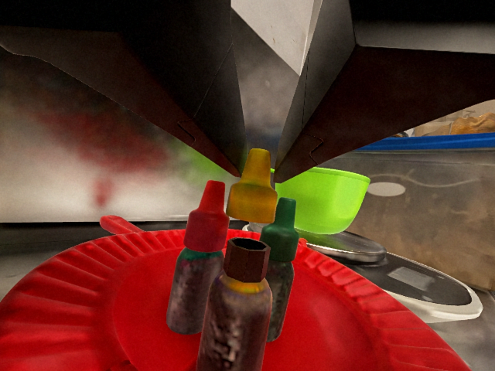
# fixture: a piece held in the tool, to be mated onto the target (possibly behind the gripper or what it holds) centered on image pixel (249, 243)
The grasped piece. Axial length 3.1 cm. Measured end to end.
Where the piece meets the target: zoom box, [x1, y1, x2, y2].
[170, 90, 350, 270]
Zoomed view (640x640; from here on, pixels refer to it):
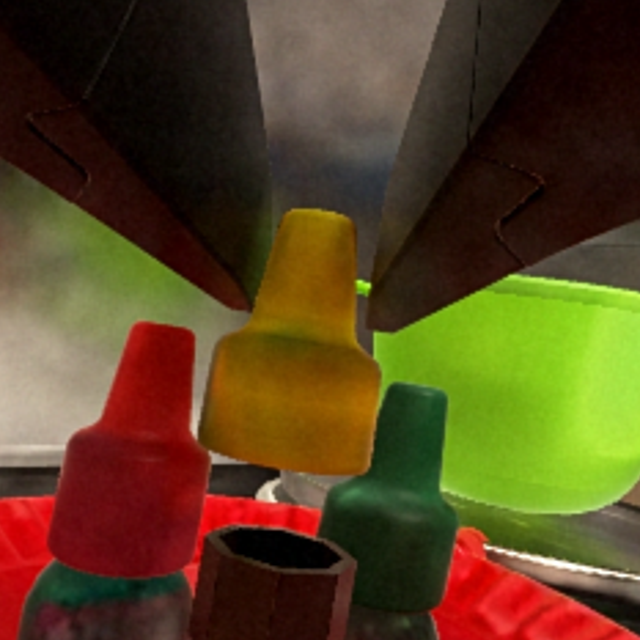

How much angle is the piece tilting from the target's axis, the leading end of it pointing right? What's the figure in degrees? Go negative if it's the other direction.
1

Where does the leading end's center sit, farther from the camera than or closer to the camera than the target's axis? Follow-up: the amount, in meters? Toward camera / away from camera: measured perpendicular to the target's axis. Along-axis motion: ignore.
farther, 0.0098 m

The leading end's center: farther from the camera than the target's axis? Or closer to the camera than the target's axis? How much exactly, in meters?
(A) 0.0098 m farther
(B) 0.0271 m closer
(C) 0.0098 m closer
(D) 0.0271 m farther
A

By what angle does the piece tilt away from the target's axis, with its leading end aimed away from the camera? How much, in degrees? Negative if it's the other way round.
-2

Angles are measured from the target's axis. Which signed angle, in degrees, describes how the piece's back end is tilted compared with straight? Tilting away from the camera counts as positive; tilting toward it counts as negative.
+2°
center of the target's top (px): (280, 547)
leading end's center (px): (281, 459)
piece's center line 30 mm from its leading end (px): (320, 219)
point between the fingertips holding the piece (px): (305, 298)
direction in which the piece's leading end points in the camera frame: [-0.16, 0.99, -0.04]
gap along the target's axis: 0.0077 m
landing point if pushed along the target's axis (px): (270, 521)
